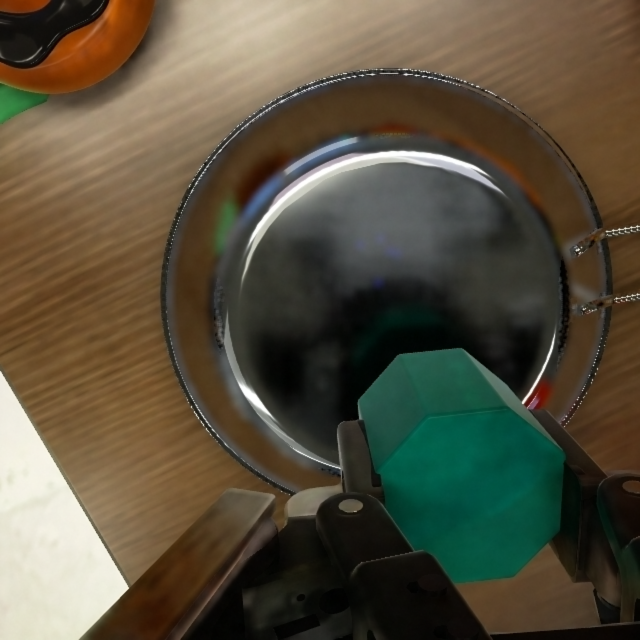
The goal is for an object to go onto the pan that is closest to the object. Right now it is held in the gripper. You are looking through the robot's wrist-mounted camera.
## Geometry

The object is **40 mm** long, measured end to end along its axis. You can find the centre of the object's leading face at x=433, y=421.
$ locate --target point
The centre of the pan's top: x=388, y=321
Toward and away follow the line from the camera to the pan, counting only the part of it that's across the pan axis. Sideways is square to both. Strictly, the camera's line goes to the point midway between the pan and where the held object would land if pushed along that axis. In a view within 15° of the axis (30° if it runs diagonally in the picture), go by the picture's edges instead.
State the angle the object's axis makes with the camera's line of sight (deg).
25

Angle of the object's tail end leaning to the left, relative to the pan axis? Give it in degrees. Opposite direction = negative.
-1

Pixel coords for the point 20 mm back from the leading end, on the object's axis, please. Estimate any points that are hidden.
x=450, y=456

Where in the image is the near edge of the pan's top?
x=322, y=163

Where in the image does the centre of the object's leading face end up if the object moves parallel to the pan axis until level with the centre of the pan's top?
x=425, y=400

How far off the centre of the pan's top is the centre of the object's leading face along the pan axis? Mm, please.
Unclear when looking along the axis: roughly 1 to 21 mm. A look from the side would settle it.

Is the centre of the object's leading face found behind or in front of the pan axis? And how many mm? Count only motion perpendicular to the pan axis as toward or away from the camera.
24.4 mm behind

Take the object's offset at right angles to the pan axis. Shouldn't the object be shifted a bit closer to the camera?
Yes

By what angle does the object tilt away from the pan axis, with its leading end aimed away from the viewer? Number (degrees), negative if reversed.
-5

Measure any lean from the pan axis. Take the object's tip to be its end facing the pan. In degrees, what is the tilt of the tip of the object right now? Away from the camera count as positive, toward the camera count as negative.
-5°

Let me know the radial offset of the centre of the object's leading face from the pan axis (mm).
24.4
